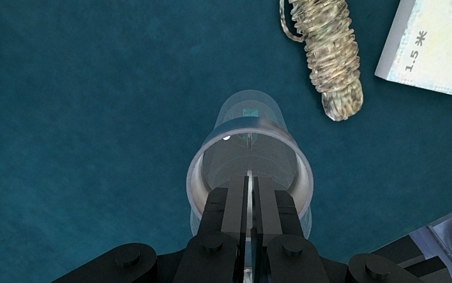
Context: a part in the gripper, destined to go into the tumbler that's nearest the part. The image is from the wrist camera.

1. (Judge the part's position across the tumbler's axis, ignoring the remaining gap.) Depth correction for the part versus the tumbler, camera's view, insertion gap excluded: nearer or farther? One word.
farther
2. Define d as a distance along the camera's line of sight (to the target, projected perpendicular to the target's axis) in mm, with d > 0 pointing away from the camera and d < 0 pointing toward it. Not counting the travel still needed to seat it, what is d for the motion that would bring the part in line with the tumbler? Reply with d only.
33.5
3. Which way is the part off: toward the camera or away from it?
Toward the camera, 33.5 mm.
